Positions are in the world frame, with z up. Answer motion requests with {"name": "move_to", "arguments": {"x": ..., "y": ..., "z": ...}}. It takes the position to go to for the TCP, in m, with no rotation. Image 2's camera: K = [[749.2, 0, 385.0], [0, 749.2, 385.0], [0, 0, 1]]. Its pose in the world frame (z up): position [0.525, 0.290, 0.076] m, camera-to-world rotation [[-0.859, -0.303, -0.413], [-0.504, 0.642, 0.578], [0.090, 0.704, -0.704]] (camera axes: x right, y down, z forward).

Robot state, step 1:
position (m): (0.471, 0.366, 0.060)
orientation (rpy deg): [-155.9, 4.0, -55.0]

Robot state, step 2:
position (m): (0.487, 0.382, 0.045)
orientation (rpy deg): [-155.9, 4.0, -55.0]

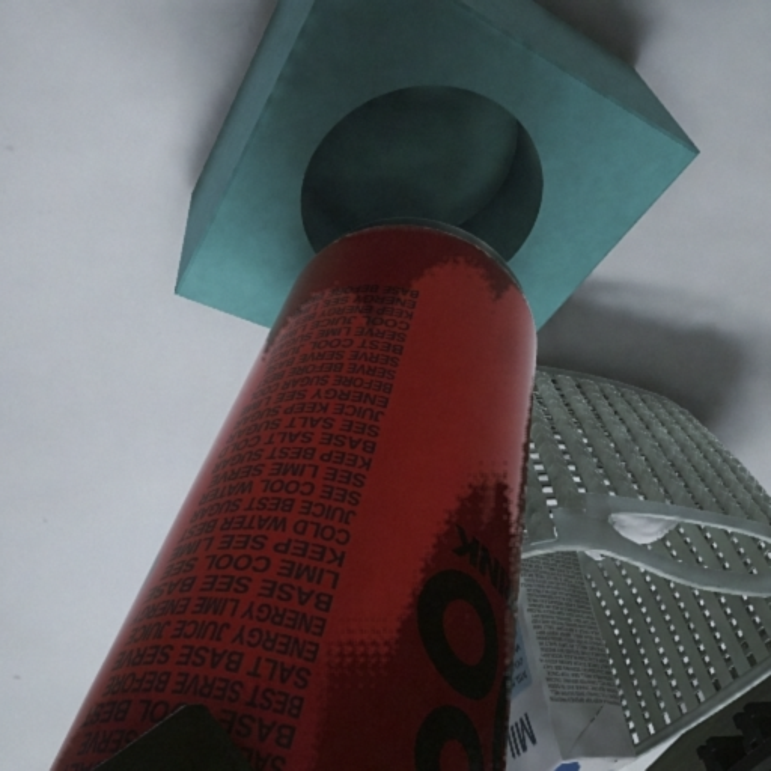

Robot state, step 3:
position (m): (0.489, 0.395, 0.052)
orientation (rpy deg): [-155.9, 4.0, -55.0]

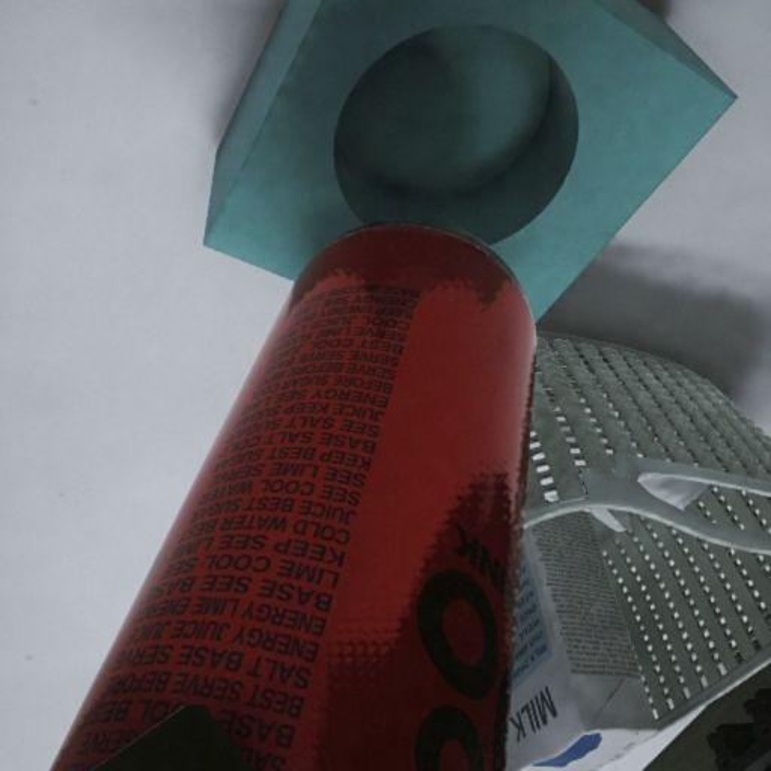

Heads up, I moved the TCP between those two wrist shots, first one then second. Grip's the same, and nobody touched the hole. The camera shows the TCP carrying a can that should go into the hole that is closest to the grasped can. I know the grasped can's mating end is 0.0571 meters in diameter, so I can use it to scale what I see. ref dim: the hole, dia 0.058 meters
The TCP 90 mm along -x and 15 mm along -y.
{"name": "move_to", "arguments": {"x": 0.399, "y": 0.380, "z": 0.052}}
